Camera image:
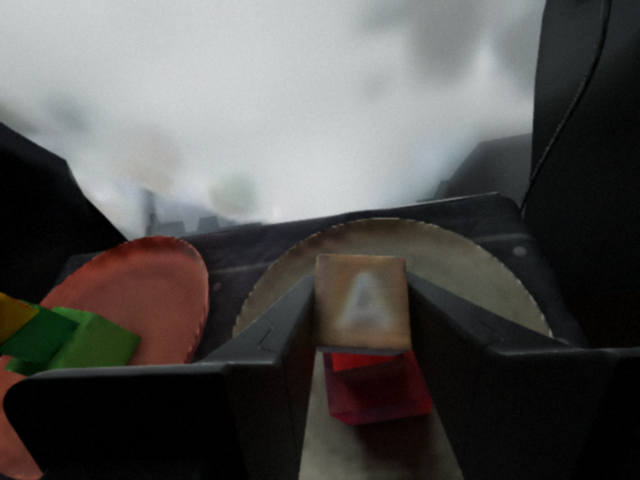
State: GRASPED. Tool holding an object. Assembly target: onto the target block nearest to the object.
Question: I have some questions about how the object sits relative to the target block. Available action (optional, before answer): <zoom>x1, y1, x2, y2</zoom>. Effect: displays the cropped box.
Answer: <zoom>250, 260, 440, 450</zoom>
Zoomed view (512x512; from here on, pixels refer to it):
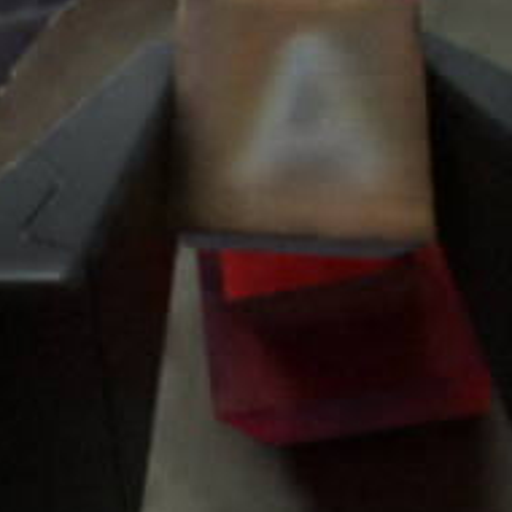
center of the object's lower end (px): (284, 148)
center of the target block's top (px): (300, 189)
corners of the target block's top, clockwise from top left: (202, 126), (367, 89), (418, 266), (224, 302)
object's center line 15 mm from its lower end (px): (291, 127)
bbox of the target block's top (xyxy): [202, 89, 418, 302]
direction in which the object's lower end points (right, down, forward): [0.06, 0.42, 0.91]
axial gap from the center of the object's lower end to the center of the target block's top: 17 mm
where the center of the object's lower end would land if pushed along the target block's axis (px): (301, 189)
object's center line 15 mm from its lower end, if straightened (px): (267, 103)
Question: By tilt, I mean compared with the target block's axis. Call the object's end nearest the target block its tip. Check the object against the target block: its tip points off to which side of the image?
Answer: Left
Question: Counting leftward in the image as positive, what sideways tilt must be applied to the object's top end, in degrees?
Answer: 7°
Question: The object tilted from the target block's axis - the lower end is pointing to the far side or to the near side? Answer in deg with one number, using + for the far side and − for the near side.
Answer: 16
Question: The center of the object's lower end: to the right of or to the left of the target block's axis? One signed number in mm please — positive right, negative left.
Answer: 0
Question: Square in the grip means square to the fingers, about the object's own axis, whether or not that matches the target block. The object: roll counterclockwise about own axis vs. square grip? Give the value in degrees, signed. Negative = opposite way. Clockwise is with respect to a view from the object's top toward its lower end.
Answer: -5
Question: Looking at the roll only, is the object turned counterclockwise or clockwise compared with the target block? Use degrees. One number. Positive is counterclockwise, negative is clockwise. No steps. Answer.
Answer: -12
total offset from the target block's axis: 0 mm
